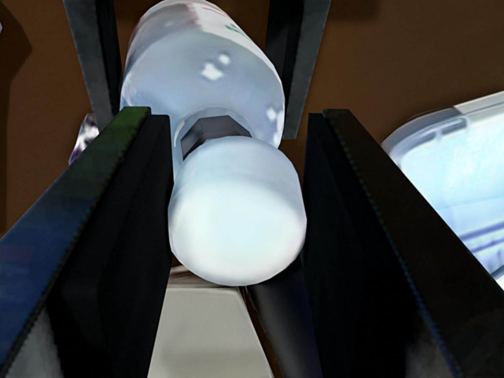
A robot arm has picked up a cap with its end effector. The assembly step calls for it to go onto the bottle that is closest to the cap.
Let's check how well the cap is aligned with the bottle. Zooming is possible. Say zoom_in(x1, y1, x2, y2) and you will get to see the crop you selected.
zoom_in(140, 30, 420, 310)
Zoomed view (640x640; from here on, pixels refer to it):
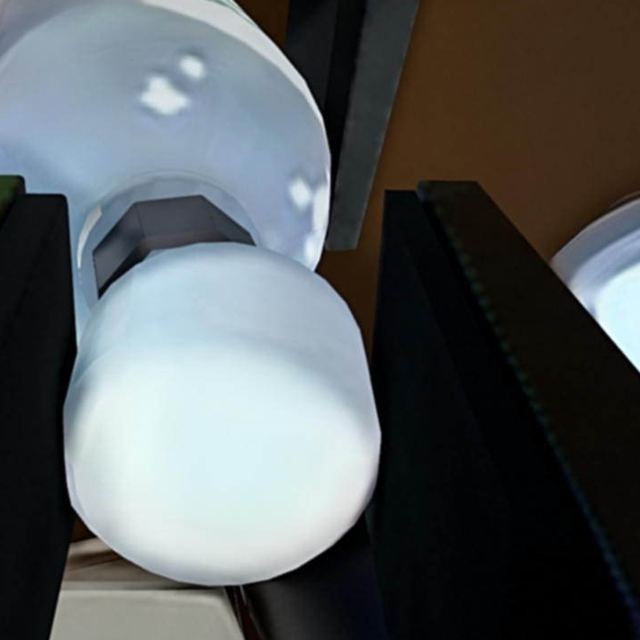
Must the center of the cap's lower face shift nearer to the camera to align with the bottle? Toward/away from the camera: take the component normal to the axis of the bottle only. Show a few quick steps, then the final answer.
Leading end at (221, 374), bottle at (187, 312)
Gap along the axis ≈ 20.3 mm
Pushed straight on, it lands at (184, 266)
Its miss has a component of 44.7 px nearer to the camera
Scale that way ≈ 9.64 px/mm
Offset = 44.7 / 9.64 = 4.6 mm
Answer: No
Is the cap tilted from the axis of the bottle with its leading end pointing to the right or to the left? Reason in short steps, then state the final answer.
Leading end at (221, 374)
10 mm back along its center line: (219, 450)
If it were straight, that would be at (246, 445)
The difference has a component of 27.3 px to the left
At about 14.69 px/mm, that's 27.3 / 14.69 = 1.9 mm
Its tail end leans asin(1.9 / 10) = 11° that way, so its leading end points to the right
Answer: Right
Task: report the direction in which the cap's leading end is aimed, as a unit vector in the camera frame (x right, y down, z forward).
[-0.01, -0.51, 0.86]
